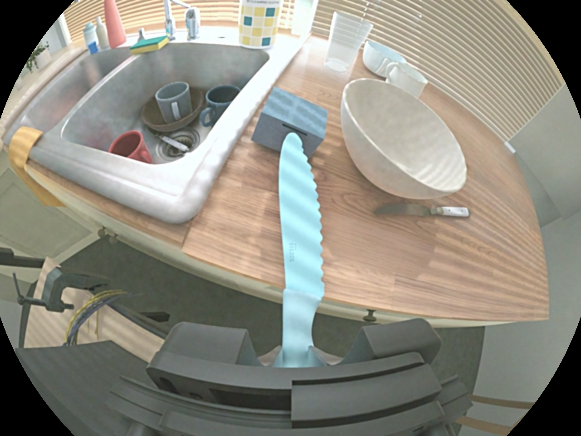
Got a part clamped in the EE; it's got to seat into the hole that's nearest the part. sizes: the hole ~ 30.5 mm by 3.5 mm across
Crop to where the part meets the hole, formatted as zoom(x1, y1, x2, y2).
zoom(210, 110, 340, 240)
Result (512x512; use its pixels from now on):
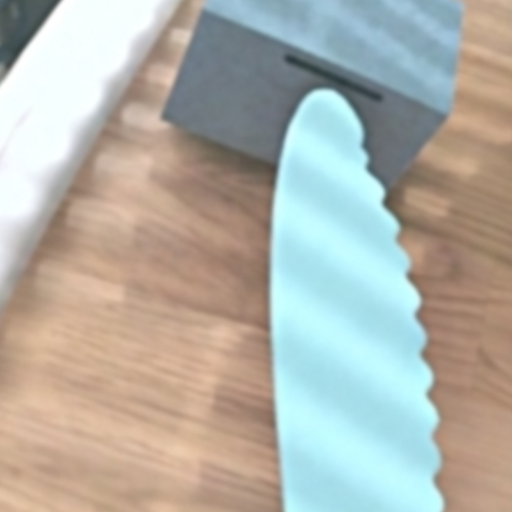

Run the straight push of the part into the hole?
Not yet. Swing the part's back end 12° left and 2° closer to the camera, pivoting on its leading end. Then push it straight in.

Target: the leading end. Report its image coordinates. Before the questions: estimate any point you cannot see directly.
(328, 91)

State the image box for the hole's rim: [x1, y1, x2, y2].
[283, 55, 383, 101]

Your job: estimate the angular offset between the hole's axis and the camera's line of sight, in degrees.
42°

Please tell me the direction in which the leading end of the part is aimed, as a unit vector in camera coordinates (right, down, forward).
[-0.02, -0.93, 0.36]

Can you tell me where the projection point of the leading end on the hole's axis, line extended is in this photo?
(330, 91)

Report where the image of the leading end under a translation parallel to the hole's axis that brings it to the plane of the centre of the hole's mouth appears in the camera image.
(332, 78)
